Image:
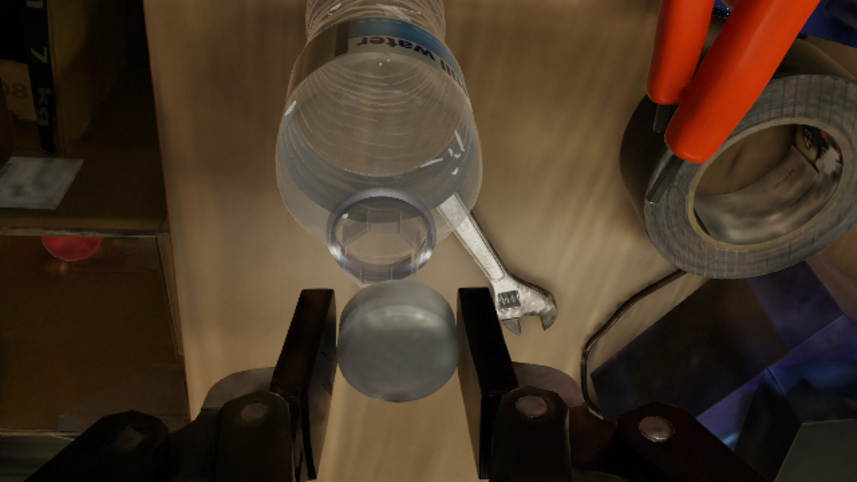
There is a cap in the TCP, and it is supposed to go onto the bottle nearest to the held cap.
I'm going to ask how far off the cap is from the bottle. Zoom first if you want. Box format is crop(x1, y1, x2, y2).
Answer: crop(270, 170, 500, 400)
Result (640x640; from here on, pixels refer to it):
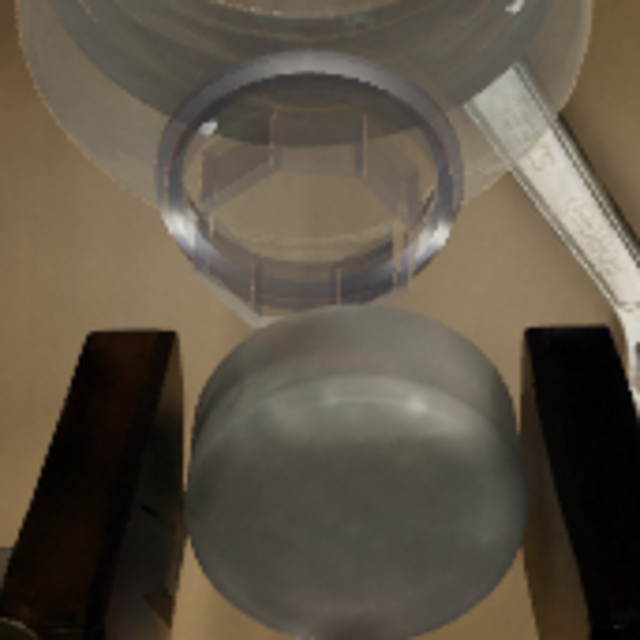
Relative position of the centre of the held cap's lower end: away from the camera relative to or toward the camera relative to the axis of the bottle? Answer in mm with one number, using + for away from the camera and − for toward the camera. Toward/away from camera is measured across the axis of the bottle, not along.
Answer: -1.8
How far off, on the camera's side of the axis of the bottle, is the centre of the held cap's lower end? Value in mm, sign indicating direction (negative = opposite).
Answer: 1.8
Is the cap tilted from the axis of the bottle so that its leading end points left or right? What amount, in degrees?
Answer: Right, 1°
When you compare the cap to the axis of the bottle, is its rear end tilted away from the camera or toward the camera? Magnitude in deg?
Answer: Toward, 7°
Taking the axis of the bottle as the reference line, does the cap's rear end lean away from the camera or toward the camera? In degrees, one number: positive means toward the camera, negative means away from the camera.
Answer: 7
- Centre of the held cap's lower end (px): [355, 439]
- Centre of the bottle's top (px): [306, 250]
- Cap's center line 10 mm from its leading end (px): [355, 522]
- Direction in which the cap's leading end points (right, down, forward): [-0.04, -0.53, 0.85]
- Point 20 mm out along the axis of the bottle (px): [304, 404]
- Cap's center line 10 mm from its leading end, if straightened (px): [357, 533]
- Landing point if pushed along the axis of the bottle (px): [351, 234]
